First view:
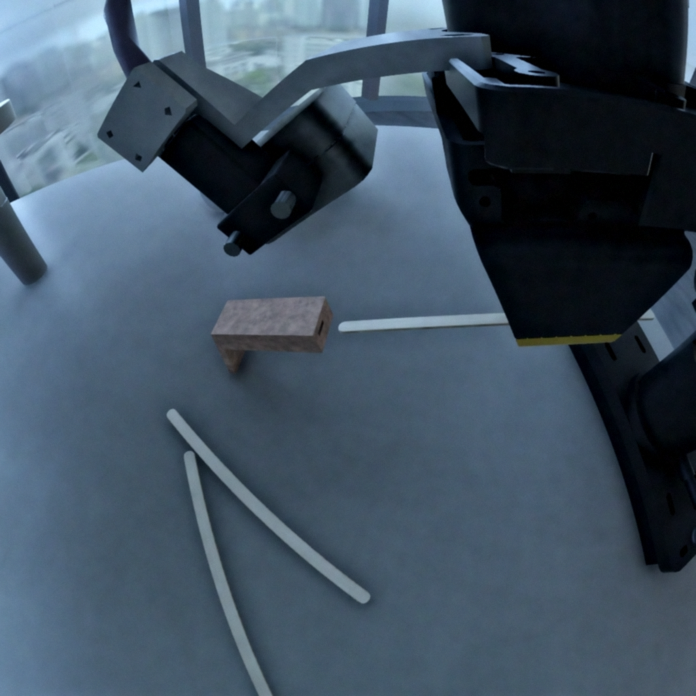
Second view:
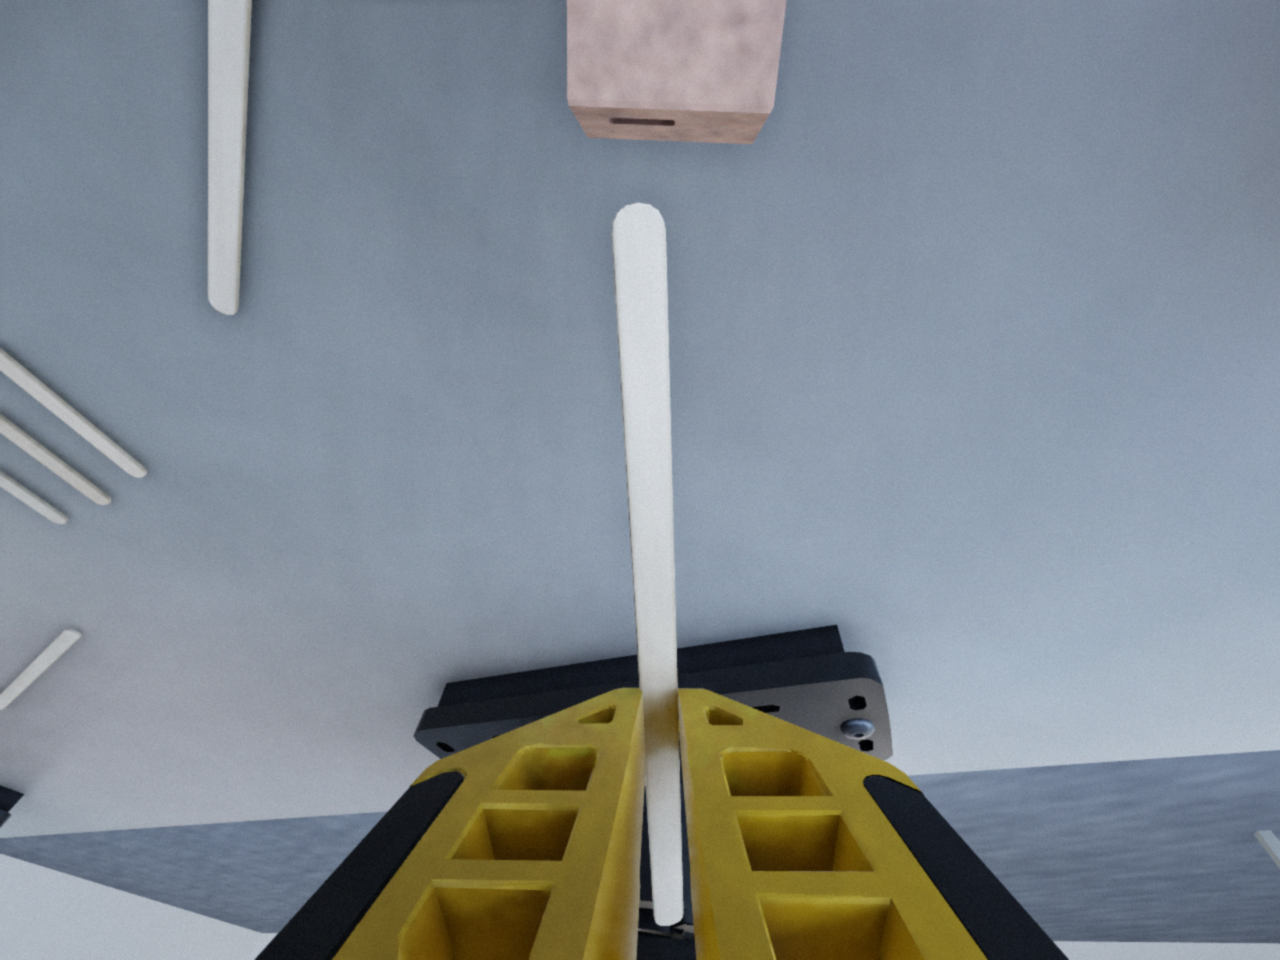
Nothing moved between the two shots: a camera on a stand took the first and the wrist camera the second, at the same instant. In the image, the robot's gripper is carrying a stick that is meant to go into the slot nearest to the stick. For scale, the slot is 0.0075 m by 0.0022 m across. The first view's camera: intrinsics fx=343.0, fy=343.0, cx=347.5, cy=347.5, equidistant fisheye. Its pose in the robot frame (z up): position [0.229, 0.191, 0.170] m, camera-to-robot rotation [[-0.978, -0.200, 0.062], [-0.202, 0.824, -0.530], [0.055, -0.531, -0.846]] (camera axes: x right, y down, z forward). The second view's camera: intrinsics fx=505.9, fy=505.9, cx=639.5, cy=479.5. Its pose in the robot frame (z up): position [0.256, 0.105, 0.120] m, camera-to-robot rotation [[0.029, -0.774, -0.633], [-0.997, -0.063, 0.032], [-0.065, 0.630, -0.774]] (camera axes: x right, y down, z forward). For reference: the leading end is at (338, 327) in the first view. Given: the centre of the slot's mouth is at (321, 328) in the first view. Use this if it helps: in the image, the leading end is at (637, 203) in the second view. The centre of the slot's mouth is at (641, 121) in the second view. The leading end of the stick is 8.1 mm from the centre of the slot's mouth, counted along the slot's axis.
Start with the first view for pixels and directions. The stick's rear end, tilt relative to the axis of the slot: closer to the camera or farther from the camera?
Farther
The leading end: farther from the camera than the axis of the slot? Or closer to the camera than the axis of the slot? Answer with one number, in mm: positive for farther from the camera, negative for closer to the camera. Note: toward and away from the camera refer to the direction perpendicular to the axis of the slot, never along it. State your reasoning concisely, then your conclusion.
The first view: leading end at (338, 327), slot at (321, 328)
The second view: leading end at (637, 203), slot at (641, 121)
Let g be the gap along the axis, d the offset away from the first view's camera, and s the offset downward in the first view
s ≈ -0.2 mm
In the first view it looks 7.3 mm out along the axis: 0.92 g + 0.39 d = 7.3
In the second view it looks -0.1 mm across the axis (right is positive): 0.66 d - 0.75 s = -0.1
Solving: g = 8.1 mm, d = -0.4 mm
So: -0.4
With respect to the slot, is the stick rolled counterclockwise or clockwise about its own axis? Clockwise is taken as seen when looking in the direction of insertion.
Clockwise
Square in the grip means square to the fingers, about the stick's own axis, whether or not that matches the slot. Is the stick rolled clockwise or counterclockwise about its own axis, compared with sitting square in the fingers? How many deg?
Clockwise, 10°
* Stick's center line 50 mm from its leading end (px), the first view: (461, 321)
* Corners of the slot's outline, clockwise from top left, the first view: (322, 319), (323, 322), (319, 336), (318, 333)
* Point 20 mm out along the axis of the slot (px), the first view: (366, 328)
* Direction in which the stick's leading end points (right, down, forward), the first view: [-0.97, 0.04, 0.26]
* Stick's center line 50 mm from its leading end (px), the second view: (653, 569)
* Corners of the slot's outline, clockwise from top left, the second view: (607, 117), (674, 120), (674, 126), (609, 123)
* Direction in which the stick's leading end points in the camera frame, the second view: [-0.05, -0.93, -0.37]
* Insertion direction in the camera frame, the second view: [0.05, -0.93, -0.37]
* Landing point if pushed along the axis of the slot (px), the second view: (640, 120)
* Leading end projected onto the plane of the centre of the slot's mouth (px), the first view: (320, 327)
